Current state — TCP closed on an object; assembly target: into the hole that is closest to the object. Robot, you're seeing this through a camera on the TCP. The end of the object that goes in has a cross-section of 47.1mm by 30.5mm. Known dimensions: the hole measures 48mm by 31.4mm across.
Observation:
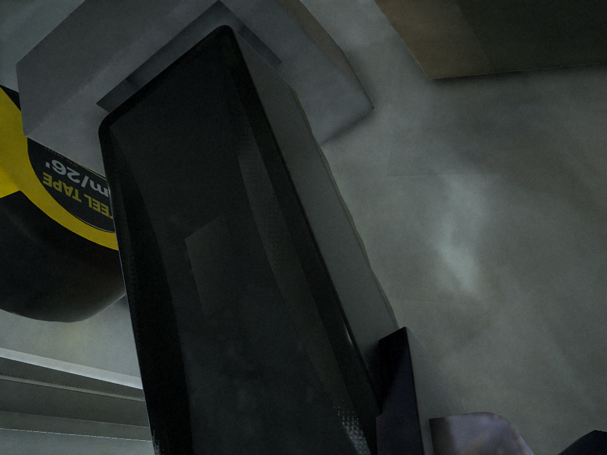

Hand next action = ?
Move the object 0.5 mm right and 5.3 mm away from the camera. Then slide it straight in.

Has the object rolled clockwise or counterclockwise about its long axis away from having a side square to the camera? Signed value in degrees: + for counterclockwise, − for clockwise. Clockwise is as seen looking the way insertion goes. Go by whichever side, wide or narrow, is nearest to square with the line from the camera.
27.8

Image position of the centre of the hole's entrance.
(191, 82)

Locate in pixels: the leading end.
(196, 101)

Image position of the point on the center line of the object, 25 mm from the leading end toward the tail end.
(216, 167)

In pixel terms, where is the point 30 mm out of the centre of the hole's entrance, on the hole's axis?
(216, 154)

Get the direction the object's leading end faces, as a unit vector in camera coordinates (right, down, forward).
[-0.30, -0.78, 0.55]

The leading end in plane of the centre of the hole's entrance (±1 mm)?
no

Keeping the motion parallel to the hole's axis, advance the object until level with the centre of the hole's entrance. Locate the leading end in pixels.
(185, 69)
